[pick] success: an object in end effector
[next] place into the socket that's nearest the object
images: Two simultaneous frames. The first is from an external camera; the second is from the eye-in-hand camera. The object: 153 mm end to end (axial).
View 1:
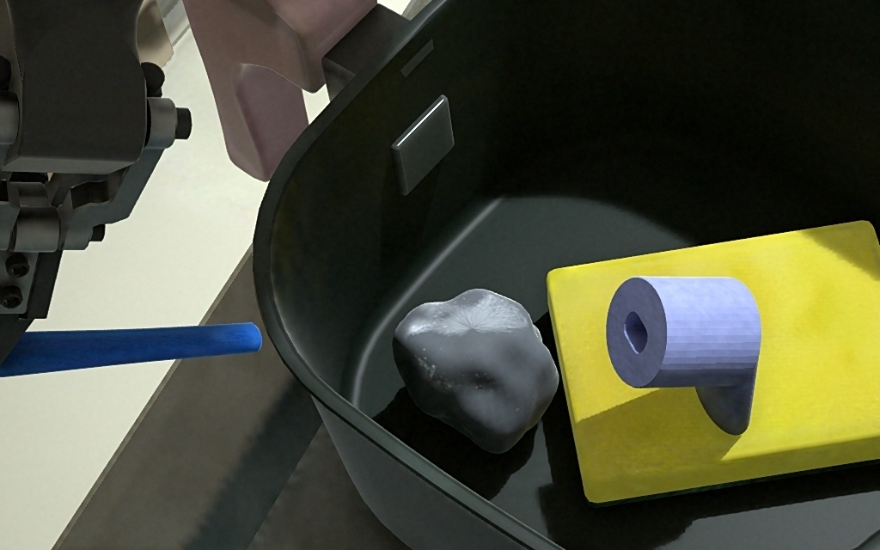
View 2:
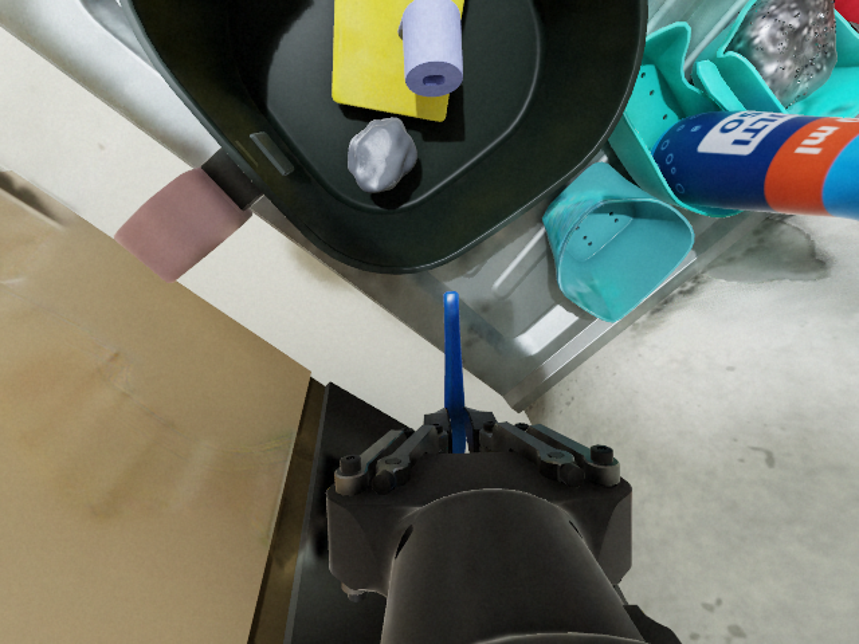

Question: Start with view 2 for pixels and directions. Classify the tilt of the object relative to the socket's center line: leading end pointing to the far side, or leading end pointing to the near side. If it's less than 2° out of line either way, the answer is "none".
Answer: near side

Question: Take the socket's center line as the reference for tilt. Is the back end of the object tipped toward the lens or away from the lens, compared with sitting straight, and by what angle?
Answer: Away from the lens, 5°

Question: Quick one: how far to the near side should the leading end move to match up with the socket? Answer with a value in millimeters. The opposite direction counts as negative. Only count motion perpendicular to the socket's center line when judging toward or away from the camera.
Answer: -3.7

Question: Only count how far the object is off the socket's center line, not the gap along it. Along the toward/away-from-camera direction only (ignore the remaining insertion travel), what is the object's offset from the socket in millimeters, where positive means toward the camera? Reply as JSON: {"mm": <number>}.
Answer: {"mm": 3.7}

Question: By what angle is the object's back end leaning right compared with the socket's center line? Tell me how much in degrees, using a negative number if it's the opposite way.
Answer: 0

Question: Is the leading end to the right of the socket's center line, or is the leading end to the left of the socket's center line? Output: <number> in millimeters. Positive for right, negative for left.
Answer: 4.3

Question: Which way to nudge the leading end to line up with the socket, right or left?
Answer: left
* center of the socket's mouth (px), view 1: (635, 332)
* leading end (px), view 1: (259, 337)
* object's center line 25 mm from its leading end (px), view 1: (168, 343)
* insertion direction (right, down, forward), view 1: [0.89, 0.01, 0.46]
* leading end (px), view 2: (450, 291)
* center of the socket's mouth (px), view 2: (433, 80)
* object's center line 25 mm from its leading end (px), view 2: (452, 333)
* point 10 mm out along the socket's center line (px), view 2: (434, 97)
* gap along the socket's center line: 124.1 mm
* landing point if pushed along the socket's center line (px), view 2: (441, 75)
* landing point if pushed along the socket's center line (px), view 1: (646, 333)

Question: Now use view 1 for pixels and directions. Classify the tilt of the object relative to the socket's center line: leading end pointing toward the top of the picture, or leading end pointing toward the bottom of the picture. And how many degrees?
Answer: 3° up

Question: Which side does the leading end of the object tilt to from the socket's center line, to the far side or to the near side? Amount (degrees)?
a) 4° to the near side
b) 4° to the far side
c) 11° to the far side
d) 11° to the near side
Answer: a

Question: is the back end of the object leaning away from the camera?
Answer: yes
